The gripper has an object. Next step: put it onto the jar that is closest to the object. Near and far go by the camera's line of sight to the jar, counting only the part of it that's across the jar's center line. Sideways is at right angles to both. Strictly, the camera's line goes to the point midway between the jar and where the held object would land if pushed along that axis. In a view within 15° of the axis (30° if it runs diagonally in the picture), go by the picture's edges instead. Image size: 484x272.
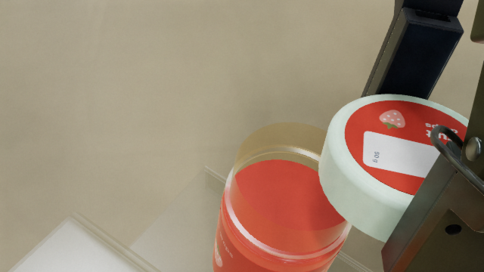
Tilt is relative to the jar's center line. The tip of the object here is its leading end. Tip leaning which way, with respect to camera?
Toward the camera.

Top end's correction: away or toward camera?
toward

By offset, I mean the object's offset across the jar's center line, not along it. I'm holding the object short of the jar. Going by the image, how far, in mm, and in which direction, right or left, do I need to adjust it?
31.7 mm, left

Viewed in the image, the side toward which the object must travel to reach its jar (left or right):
Left

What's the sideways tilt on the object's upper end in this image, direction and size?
Left, 7°

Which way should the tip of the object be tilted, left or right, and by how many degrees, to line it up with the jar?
Left, 7 degrees

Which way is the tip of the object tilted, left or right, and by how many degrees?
Right, 7 degrees
